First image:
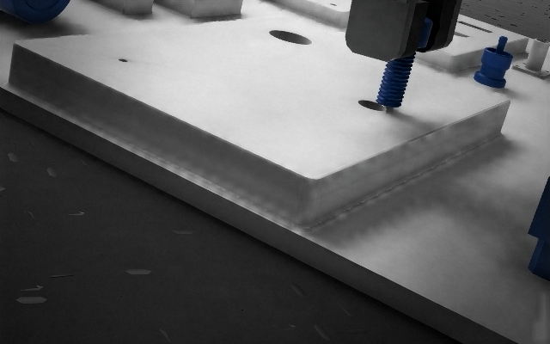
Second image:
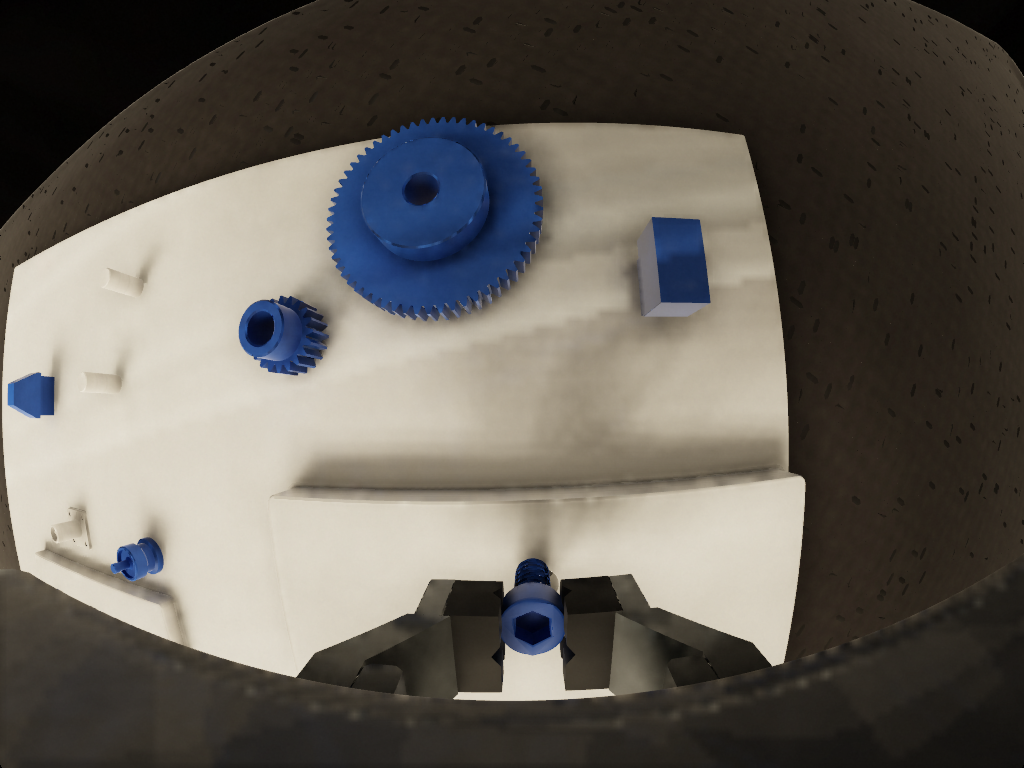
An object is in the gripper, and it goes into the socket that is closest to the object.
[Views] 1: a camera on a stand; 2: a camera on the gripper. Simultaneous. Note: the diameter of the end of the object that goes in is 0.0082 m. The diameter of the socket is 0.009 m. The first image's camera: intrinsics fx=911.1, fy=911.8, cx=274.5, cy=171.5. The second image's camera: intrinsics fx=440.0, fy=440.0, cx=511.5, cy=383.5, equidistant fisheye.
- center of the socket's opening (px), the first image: (372, 105)
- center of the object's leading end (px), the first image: (388, 103)
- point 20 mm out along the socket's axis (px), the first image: (389, 44)
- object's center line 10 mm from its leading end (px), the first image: (396, 73)
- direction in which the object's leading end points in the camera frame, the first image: [-0.22, 0.91, 0.35]
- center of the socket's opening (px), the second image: (540, 584)
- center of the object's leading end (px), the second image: (532, 572)
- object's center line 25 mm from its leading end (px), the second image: (532, 619)
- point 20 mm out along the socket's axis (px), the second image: (542, 620)
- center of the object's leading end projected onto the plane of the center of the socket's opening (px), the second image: (532, 570)
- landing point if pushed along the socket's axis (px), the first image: (386, 109)

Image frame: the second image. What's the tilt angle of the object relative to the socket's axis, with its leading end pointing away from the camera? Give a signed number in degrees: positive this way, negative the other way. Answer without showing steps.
-1

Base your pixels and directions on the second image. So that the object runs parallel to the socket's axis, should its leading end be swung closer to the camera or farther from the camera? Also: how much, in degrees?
farther, 1 deg

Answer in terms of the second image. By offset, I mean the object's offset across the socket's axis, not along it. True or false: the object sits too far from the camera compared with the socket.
False

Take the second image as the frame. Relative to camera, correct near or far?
Far

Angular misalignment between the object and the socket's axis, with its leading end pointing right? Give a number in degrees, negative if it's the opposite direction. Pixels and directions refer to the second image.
0
